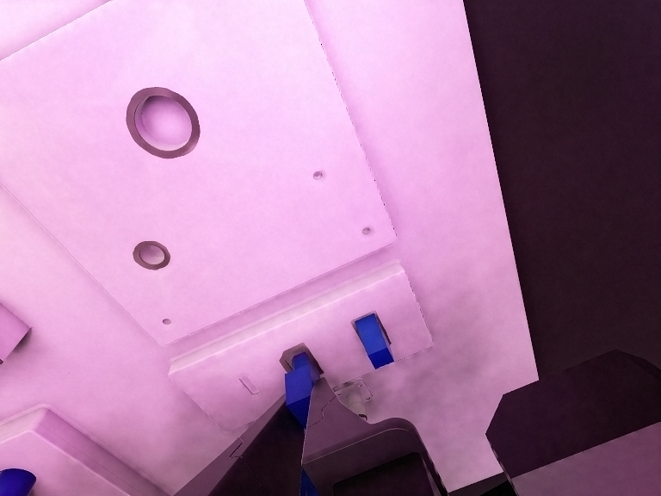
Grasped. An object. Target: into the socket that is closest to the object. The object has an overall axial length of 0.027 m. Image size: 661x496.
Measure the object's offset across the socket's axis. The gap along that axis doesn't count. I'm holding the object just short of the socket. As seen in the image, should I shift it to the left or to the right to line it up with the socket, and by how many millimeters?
To the left, 2 mm
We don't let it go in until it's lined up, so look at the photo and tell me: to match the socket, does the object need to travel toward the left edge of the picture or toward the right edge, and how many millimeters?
Toward the left edge, 2 mm
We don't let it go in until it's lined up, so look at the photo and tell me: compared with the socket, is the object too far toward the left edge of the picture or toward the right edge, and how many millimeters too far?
Toward the right edge, 2 mm
